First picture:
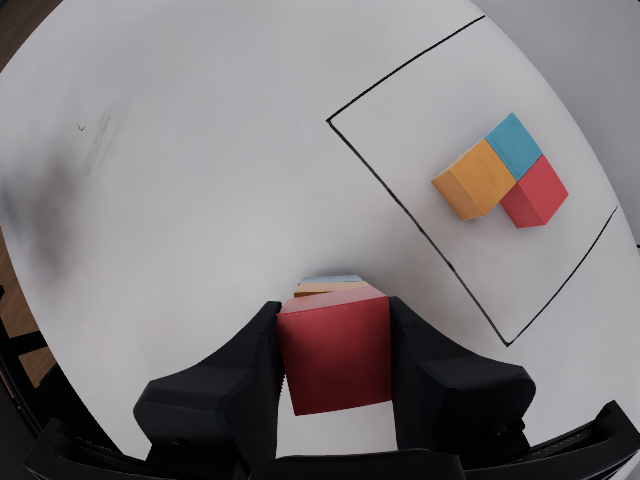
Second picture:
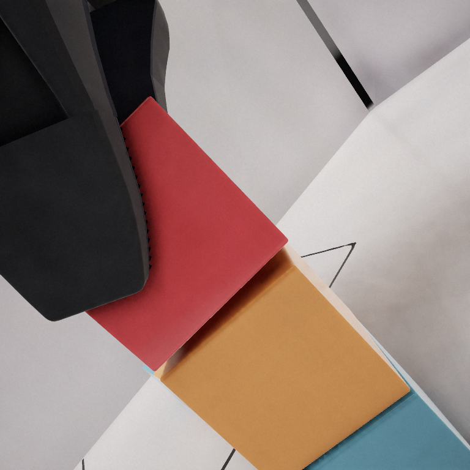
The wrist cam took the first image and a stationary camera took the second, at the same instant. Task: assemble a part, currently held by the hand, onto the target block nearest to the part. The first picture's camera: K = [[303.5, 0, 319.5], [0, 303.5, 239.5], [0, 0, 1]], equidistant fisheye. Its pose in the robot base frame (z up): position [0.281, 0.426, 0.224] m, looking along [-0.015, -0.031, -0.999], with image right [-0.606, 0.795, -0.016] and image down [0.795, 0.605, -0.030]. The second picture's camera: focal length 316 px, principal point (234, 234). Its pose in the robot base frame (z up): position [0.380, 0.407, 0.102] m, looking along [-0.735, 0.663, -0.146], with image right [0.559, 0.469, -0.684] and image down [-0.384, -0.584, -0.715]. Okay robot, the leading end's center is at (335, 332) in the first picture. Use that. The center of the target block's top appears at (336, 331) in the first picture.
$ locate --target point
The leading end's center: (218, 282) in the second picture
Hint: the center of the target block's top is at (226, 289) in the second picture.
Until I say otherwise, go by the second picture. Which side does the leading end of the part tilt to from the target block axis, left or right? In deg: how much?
Right, 1 deg
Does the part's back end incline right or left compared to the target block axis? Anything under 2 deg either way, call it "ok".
ok
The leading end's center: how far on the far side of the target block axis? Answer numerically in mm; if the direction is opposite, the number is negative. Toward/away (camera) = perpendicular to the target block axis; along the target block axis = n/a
0
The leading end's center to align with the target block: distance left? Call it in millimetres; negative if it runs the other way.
0
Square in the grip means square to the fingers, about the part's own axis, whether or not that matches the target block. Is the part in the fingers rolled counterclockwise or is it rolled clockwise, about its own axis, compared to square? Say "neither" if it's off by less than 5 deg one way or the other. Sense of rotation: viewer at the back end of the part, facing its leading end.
Counterclockwise
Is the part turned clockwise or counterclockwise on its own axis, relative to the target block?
Counterclockwise
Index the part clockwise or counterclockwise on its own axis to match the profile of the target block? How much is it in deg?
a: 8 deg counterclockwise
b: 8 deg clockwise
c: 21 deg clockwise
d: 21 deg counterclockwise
b
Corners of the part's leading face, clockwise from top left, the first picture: (287, 298), (370, 284), (382, 363), (302, 376)
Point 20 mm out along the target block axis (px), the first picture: (337, 343)
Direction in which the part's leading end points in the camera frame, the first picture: [0.01, 0.05, 1.00]
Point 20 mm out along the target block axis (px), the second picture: (174, 237)
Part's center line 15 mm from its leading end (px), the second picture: (179, 244)
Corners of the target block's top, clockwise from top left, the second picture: (186, 304), (273, 226), (294, 264), (156, 382)
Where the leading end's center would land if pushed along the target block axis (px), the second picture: (226, 290)
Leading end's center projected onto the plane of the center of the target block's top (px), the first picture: (335, 331)
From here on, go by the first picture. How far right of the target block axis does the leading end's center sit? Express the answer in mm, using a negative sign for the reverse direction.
0
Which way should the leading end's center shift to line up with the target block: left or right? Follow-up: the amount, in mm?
0 mm
